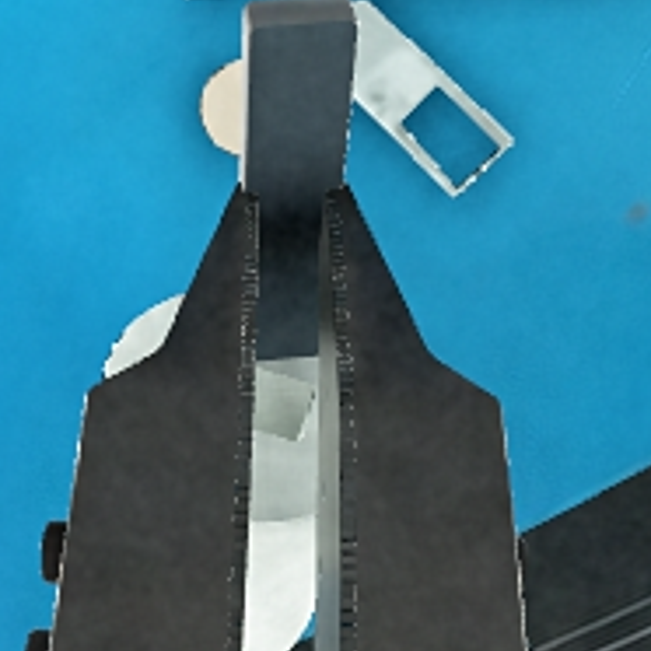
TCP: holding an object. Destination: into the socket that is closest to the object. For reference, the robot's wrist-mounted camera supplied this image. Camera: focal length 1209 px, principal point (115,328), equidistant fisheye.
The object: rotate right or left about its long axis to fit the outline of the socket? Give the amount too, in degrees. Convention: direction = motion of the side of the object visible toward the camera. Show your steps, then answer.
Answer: Across its leading end, its midline runs from (235,350) to (322,343)
Matched to the socket, that would run from (236,337) to (321,356)
So it's rolled about 21° right
So: left, 21 degrees

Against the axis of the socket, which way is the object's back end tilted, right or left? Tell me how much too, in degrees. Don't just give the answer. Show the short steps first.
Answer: Leading end at (278,347)
30 mm back along its center line: (290,164)
If it were straight, that would be at (328,161)
The difference has a component of 35.9 px left
At about 10.05 px/mm, that's 35.9 / 10.05 = 3.6 mm
Its back end leans asin(3.6 / 30) = 7° that way, so its leading end points right
So: left, 7 degrees

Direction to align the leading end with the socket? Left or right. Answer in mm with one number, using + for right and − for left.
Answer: -1.9

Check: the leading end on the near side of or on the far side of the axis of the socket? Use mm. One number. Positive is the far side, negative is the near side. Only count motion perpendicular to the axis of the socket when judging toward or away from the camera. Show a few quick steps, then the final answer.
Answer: Leading end at (278,347), socket at (249,396)
Gap along the axis ≈ 6.0 mm
Pushed straight in, it lands at (270,377)
Its miss has a component of 23.7 px to the far side
Scale that way ≈ 6.56 px/mm
Offset = 23.7 / 6.56 = 3.6 mm
So: 3.6

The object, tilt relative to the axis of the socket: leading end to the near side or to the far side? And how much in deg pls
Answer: far side, 3 degrees

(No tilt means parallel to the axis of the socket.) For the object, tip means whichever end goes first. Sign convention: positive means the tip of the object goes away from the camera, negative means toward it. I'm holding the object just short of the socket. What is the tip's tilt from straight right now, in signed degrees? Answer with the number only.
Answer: 3

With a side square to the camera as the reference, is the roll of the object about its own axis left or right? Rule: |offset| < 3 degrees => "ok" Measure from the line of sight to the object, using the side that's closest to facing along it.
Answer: right

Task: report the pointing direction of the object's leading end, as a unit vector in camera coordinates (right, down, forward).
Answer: [0.06, 0.61, 0.79]
